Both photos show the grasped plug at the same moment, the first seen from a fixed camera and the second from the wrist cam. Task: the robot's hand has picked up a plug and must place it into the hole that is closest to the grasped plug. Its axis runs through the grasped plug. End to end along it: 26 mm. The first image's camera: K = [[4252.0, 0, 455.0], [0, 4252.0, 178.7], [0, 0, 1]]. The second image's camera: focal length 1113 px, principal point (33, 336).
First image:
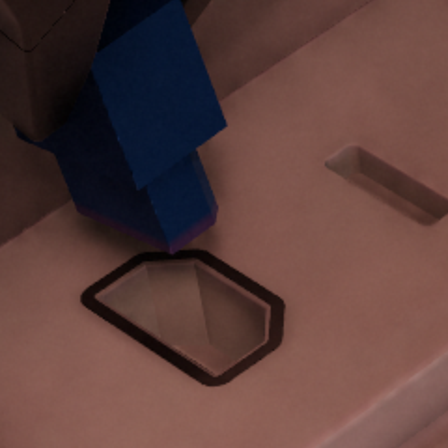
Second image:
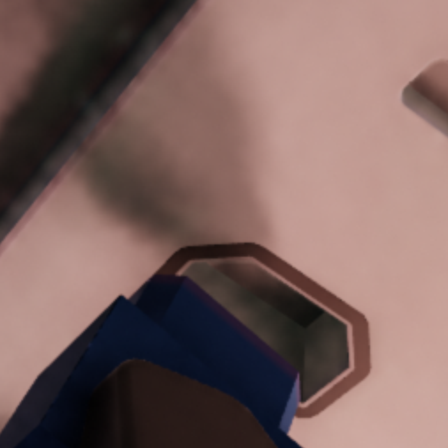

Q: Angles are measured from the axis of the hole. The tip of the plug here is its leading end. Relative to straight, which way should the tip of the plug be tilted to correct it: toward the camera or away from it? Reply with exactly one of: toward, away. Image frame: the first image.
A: away

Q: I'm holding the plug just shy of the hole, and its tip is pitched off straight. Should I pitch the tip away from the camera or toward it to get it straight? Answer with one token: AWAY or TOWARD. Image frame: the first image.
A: AWAY

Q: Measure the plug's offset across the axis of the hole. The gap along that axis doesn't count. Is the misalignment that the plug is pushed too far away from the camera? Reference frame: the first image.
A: Yes

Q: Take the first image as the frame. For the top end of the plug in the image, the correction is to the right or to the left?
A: right

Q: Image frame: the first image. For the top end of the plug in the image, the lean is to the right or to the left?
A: left

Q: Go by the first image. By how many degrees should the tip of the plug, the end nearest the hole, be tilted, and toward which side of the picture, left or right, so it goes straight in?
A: 9° to the left

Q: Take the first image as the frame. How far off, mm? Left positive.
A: 2.2 mm

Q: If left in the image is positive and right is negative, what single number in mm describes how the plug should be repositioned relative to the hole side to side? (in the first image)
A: -2.2 mm

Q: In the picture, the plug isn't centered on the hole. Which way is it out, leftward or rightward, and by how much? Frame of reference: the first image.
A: Leftward, 2.2 mm
